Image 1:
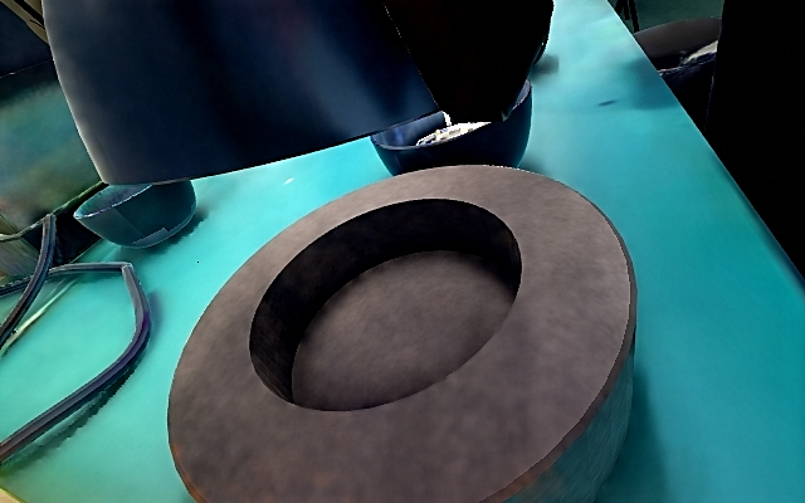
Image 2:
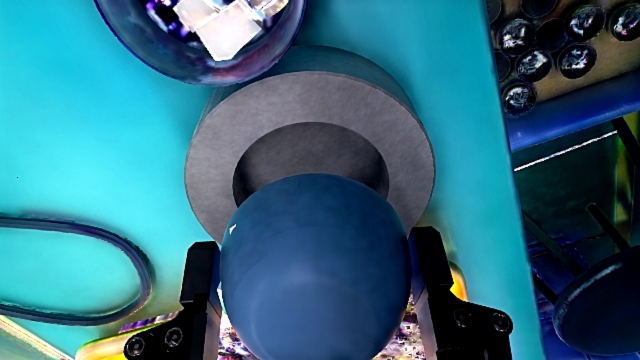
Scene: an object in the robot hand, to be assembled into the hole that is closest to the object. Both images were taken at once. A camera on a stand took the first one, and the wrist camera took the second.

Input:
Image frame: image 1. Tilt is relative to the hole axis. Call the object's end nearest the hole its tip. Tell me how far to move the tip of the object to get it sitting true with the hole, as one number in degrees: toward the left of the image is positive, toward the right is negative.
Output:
-9°
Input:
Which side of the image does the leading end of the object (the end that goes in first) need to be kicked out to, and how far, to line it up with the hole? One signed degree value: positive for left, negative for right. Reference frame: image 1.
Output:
-9°
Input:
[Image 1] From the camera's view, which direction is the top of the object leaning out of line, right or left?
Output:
Right
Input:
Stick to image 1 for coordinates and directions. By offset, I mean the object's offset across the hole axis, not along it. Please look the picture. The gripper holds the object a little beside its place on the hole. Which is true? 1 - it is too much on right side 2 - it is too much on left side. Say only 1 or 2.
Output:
1
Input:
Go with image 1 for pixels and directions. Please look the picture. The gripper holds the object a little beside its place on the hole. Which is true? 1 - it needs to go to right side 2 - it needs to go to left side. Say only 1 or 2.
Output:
2
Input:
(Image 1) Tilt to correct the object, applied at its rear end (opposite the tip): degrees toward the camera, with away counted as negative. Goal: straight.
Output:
7°
